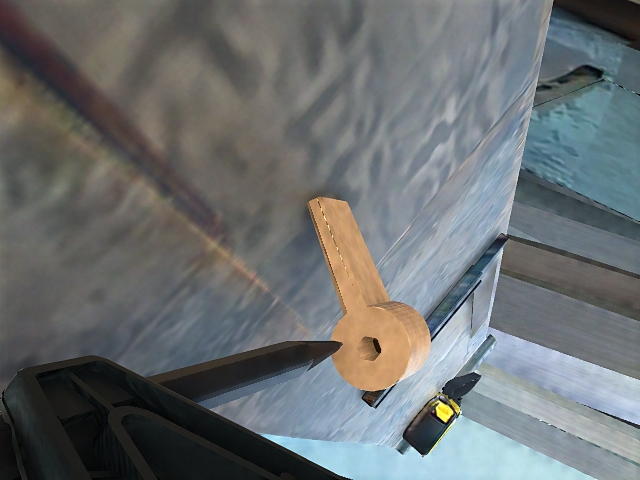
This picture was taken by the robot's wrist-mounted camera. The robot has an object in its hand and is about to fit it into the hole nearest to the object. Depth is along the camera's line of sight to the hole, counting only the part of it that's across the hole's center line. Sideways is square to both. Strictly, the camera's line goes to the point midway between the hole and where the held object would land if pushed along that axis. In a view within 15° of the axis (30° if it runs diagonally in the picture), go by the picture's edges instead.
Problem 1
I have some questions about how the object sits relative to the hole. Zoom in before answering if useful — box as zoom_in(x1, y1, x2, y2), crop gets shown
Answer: zoom_in(270, 280, 390, 400)
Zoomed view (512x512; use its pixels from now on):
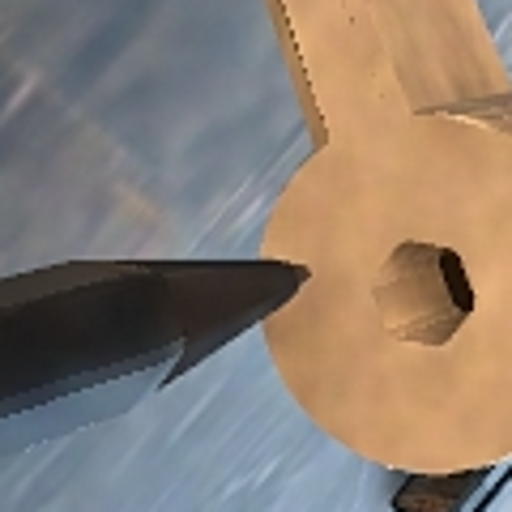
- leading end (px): [302, 273]
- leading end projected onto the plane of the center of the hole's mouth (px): [376, 250]
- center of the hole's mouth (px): [422, 293]
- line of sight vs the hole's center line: 20.3°
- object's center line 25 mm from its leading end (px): [70, 345]
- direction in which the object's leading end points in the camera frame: [0.45, 0.00, 0.90]
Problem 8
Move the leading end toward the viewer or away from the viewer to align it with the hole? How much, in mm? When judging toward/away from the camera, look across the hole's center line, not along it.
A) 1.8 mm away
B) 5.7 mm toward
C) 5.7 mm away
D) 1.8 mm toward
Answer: D
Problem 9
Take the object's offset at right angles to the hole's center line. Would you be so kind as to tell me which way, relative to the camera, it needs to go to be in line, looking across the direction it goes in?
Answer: Toward the camera
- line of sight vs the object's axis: 26.1°
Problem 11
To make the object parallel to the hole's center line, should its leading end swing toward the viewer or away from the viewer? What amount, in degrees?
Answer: away, 3.8°
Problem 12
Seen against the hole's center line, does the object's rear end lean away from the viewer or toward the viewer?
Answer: away
